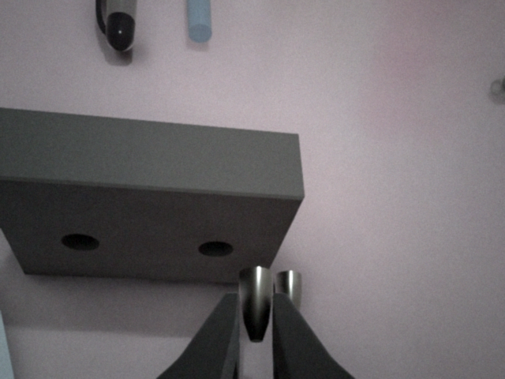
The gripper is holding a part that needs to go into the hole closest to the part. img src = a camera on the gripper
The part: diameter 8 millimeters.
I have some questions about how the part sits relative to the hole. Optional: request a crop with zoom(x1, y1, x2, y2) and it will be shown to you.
zoom(180, 200, 350, 370)
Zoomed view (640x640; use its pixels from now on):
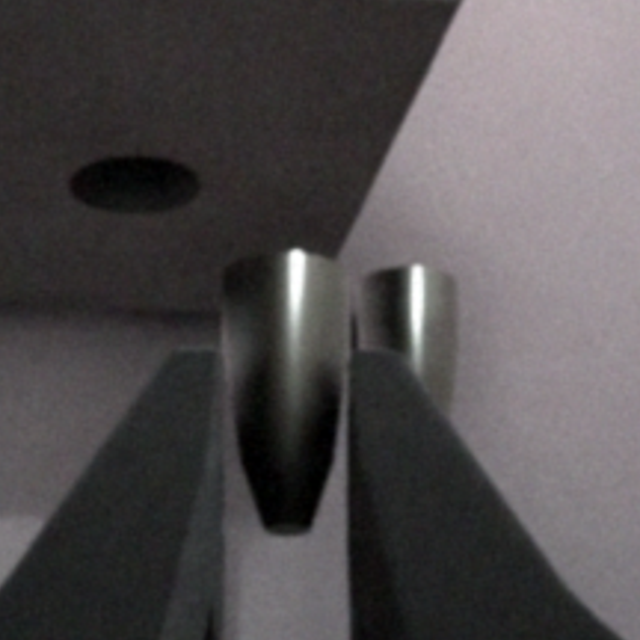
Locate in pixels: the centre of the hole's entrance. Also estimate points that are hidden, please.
(135, 185)
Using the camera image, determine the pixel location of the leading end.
(285, 271)
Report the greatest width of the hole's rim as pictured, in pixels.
132 px
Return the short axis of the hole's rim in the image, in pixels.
59 px
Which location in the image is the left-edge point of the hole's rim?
(68, 186)
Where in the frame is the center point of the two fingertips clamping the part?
(285, 428)
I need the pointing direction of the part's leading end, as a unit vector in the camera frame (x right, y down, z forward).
[-0.01, -0.86, 0.51]
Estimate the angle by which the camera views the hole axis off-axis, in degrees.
63.9 deg
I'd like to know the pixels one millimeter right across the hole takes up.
15.2
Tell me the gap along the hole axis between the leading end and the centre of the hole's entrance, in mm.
7.3 mm
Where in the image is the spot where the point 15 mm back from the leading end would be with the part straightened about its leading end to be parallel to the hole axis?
(293, 510)
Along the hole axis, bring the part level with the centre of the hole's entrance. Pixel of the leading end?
(281, 166)
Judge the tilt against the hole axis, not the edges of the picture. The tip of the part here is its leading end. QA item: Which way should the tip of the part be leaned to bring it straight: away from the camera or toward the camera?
The tip should be leaned 2.5° away from the camera.
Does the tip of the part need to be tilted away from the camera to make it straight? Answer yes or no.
yes
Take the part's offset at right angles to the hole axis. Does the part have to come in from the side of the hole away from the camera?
No
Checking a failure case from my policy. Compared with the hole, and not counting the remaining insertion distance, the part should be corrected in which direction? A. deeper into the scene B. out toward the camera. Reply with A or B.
A
